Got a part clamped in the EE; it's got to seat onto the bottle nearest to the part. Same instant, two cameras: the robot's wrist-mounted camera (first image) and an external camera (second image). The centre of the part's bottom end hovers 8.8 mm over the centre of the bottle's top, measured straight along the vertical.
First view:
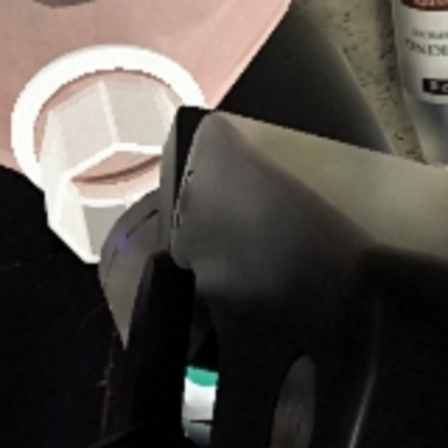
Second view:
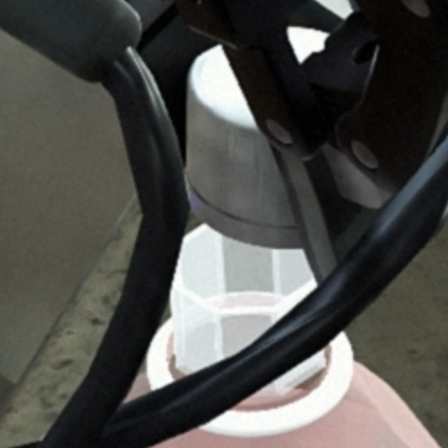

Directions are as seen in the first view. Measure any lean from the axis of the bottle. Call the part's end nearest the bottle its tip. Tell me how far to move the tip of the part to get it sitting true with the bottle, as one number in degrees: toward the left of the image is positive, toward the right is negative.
-5.1°
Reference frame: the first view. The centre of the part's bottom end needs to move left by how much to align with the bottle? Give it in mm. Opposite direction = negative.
8.4
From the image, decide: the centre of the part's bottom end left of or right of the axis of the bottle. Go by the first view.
right
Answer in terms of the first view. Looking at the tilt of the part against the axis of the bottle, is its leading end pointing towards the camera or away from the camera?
towards
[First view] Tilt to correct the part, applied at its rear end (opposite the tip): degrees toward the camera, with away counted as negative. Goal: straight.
2.6°
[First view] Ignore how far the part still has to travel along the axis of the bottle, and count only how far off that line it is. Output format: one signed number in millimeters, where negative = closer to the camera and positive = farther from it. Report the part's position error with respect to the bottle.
4.3
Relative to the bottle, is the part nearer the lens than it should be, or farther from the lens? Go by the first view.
Farther
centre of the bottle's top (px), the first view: [131, 207]
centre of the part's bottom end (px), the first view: [201, 249]
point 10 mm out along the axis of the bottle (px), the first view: [142, 250]
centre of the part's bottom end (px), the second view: [286, 190]
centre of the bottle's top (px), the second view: [245, 262]
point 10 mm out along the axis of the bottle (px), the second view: [242, 213]
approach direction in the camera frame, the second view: [0.10, 0.79, 0.60]
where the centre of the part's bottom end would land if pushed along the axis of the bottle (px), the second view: [289, 234]
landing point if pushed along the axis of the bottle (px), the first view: [189, 213]
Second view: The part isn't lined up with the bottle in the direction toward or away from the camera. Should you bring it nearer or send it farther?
Nearer
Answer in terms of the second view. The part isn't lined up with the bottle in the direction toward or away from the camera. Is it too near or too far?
Too far
